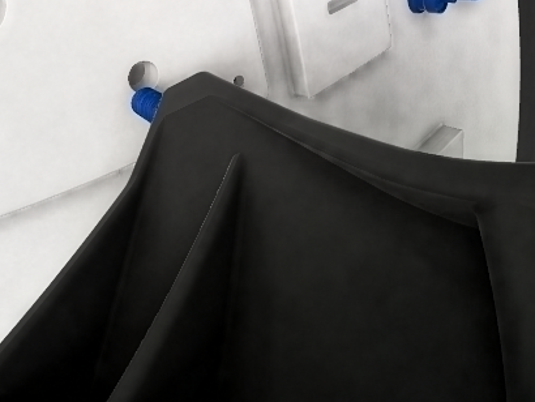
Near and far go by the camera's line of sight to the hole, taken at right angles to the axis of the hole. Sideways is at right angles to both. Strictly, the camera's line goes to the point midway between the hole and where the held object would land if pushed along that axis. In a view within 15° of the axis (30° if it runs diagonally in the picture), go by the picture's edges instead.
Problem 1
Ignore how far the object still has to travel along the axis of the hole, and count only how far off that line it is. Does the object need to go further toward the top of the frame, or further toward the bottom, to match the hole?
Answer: Further toward the top
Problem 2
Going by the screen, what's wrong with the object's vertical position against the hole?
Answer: It's low
